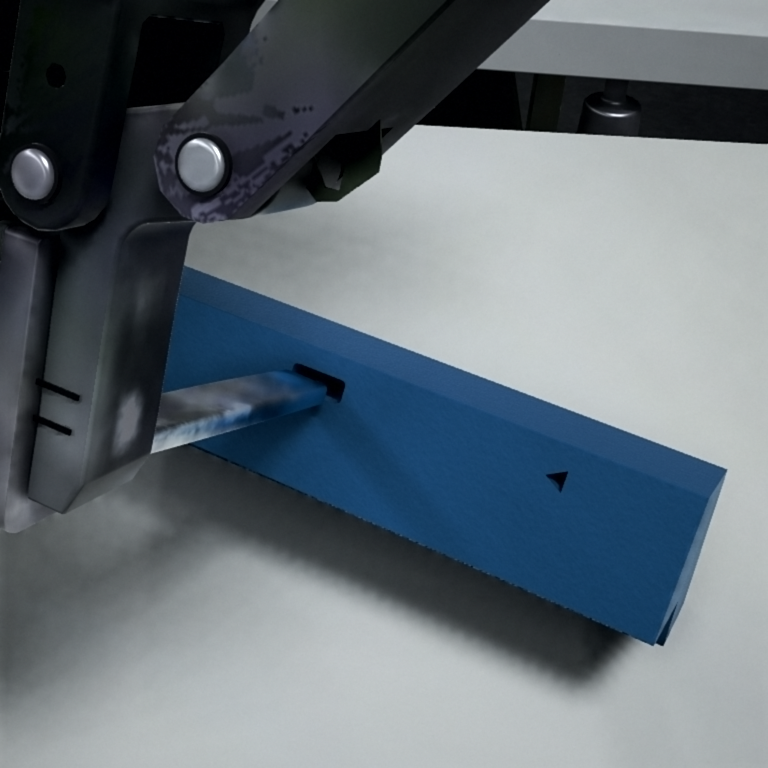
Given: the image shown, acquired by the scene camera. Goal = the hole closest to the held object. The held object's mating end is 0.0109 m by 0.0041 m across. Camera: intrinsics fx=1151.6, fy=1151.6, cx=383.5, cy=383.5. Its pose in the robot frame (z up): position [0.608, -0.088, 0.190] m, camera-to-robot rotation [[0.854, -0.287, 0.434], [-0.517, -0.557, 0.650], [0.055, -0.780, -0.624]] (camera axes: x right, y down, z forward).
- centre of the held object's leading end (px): (305, 386)
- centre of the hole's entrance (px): (316, 383)
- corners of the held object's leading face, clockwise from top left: (285, 367), (330, 386), (324, 404), (280, 385)
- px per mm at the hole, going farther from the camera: 4.6
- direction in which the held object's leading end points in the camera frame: [0.39, -0.12, 0.91]
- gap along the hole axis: 1.7 mm
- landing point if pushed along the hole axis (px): (308, 385)
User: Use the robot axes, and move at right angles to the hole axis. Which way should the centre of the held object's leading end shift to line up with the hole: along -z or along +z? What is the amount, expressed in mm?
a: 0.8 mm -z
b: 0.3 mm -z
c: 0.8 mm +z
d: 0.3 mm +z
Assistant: c
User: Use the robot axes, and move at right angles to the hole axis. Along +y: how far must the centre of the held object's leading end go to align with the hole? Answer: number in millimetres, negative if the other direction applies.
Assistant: -1.1
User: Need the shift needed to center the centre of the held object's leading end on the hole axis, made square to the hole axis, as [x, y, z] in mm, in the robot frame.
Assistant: [1.1, -1.1, 0.8]
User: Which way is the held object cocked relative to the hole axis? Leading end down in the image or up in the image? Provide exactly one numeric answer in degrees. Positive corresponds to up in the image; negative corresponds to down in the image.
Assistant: 1
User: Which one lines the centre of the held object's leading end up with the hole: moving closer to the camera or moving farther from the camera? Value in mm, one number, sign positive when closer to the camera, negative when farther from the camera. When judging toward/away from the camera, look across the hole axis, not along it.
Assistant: 1.8
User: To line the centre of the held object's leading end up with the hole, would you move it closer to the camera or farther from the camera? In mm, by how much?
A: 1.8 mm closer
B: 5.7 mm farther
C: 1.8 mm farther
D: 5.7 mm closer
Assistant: A
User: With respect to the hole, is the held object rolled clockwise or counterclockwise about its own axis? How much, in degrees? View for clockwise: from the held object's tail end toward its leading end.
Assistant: clockwise, 1°
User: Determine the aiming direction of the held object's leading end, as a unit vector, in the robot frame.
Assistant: [0.76, 0.46, -0.46]
